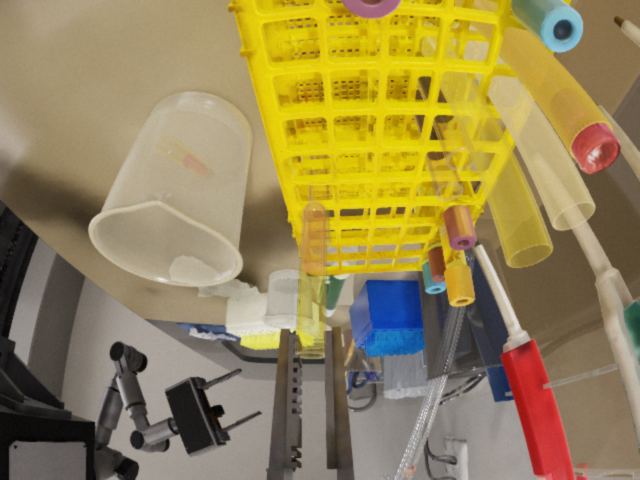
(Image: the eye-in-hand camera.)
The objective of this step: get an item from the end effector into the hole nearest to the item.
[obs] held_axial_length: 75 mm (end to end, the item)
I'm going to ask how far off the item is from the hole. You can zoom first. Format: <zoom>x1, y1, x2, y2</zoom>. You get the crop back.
<zoom>230, 160, 380, 310</zoom>
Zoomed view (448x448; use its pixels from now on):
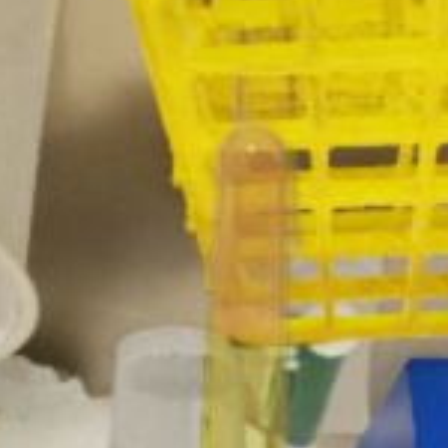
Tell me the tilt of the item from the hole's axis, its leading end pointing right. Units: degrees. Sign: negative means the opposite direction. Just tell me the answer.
1
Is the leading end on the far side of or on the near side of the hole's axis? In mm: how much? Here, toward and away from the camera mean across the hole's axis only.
2.7 mm to the far side
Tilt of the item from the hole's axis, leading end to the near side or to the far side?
far side
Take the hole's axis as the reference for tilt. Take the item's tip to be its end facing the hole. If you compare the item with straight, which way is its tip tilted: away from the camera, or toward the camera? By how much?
Away from the camera, 2 degrees
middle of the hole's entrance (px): (255, 110)
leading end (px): (254, 128)
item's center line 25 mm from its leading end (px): (250, 256)
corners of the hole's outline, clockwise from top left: (196, 80), (305, 74), (310, 138), (210, 143)
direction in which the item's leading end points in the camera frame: [0.02, -0.85, 0.53]
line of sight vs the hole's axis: 52°
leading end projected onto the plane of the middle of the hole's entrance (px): (254, 120)
